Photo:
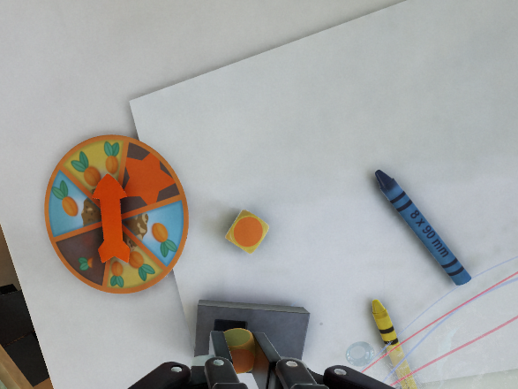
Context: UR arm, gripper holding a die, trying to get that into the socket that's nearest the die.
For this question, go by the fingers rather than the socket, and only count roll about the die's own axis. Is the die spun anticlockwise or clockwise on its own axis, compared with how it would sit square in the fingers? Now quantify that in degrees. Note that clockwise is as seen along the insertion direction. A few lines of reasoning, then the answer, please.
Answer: Across its leading end, its midline runs from (218, 343) to (250, 338)
Square in the fingers, that would run from (218, 340) to (250, 341)
So it's rolled about 13° anticlockwise
Answer: 13° anticlockwise

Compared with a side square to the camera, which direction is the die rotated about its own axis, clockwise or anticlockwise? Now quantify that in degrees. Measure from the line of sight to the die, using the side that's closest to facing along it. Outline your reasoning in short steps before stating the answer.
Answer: Across its leading end, its midline runs from (218, 343) to (250, 338)
Square to the camera, that would run from (219, 345) to (250, 337)
So it's rolled about 6° clockwise
Answer: 6° clockwise

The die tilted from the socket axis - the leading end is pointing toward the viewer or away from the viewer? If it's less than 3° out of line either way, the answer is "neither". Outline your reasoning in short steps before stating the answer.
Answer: If it were straight, the die would be seen about 21° from end-on
It's seen about 35° from end-on
Its rear end leans 35 - 21 = 14° away from the viewer, so its leading end points toward the viewer
Answer: Toward

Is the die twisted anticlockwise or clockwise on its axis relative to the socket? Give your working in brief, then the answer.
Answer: Across its leading end, its midline runs from (218, 343) to (250, 338)
Matched to the socket, that would run from (218, 340) to (250, 341)
So it's rolled about 13° anticlockwise
Answer: Anticlockwise
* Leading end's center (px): (234, 341)
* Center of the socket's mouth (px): (229, 335)
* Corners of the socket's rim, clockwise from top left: (214, 318), (248, 321), (244, 352), (212, 349)
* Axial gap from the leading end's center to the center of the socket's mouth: 13.5 mm
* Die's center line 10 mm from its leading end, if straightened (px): (235, 347)
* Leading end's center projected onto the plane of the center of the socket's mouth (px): (233, 334)
